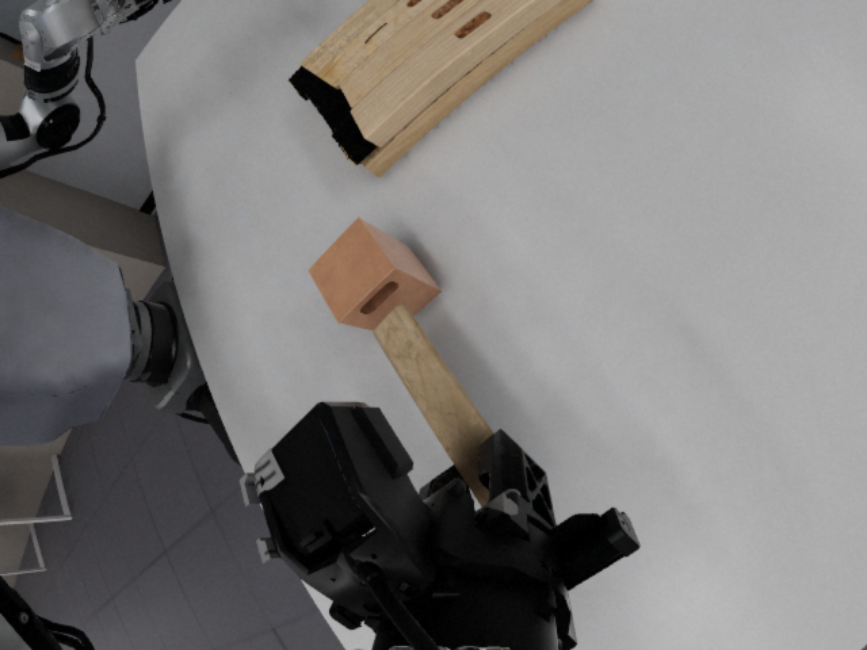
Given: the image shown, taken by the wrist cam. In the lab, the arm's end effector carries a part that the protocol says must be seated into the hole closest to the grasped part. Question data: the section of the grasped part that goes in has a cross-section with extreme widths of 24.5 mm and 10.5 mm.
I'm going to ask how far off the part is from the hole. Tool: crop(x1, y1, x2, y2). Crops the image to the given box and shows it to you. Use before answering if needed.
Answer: crop(290, 260, 510, 480)
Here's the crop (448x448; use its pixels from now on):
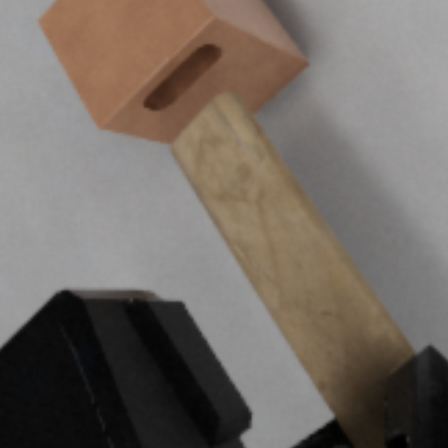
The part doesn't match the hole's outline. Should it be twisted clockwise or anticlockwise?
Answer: clockwise
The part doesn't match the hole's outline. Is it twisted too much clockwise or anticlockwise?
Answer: anticlockwise
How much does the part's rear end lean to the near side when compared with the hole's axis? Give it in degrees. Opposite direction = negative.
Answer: 5
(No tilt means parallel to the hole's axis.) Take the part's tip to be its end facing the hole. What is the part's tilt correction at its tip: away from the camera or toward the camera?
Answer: The tip needs 5° toward the camera.
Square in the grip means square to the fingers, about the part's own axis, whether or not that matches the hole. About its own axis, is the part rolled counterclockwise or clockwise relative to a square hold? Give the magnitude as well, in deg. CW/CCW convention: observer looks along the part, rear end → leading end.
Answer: Counterclockwise, 6°
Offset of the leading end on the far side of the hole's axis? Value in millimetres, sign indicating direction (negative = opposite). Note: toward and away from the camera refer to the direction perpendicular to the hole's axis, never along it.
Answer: 5.3
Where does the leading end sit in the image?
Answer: [203, 122]
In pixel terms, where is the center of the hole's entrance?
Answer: [182, 78]
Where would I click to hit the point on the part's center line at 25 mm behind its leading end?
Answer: [249, 193]
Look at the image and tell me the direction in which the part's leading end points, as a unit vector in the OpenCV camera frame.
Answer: [-0.51, -0.73, 0.45]
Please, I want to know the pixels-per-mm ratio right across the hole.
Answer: 3.7
